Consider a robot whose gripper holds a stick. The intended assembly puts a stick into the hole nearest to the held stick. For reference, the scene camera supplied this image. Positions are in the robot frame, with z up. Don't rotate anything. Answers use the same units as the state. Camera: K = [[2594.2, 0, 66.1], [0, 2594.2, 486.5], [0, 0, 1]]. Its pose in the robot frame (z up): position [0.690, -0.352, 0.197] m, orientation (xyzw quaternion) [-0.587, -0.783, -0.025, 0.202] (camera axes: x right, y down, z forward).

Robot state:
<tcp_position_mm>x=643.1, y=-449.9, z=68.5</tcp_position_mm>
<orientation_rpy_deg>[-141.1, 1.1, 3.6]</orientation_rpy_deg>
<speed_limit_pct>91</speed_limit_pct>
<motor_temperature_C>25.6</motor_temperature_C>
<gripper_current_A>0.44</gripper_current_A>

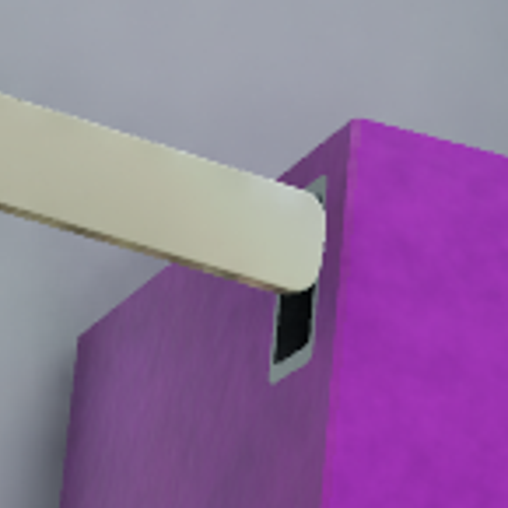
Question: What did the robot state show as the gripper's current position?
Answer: x=643.1, y=-449.9, z=68.5
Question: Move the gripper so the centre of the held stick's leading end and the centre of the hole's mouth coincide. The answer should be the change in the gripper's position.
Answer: x=-1.9, y=2.8, z=-9.8
